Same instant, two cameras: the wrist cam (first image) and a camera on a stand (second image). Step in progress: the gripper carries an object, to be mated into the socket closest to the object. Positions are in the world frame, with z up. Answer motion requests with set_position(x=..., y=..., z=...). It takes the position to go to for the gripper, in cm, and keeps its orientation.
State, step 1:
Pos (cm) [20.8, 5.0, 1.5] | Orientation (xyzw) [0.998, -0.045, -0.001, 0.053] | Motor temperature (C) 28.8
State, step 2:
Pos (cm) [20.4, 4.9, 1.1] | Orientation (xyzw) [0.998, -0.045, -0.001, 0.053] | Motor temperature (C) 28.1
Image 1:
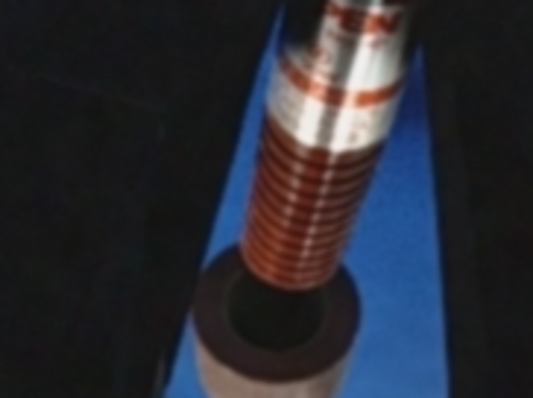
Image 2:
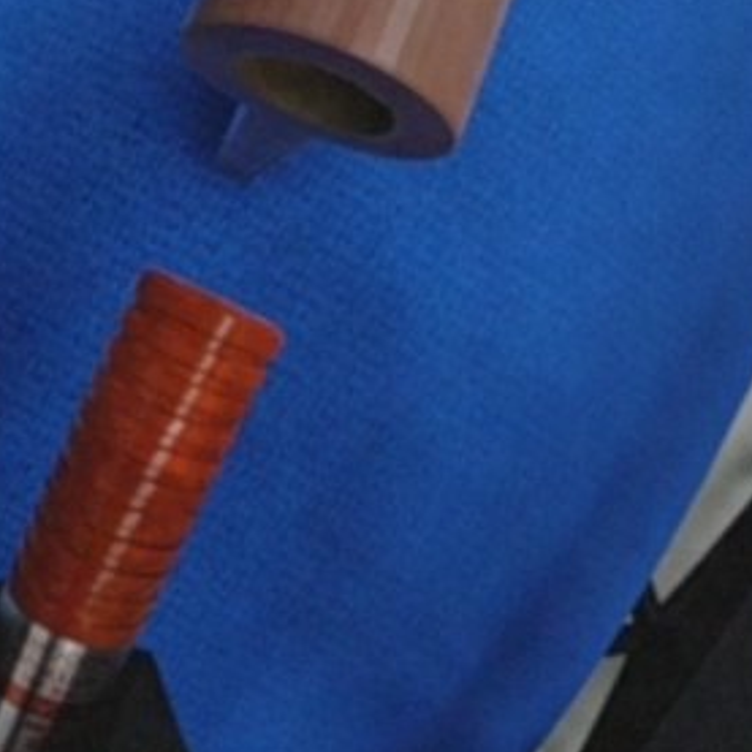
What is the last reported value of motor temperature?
28.1 C
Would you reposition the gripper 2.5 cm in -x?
set_position(x=17.9, y=4.9, z=1.1)
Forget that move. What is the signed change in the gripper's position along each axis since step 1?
[-0.4, -0.1, -0.4]
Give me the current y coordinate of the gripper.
4.9
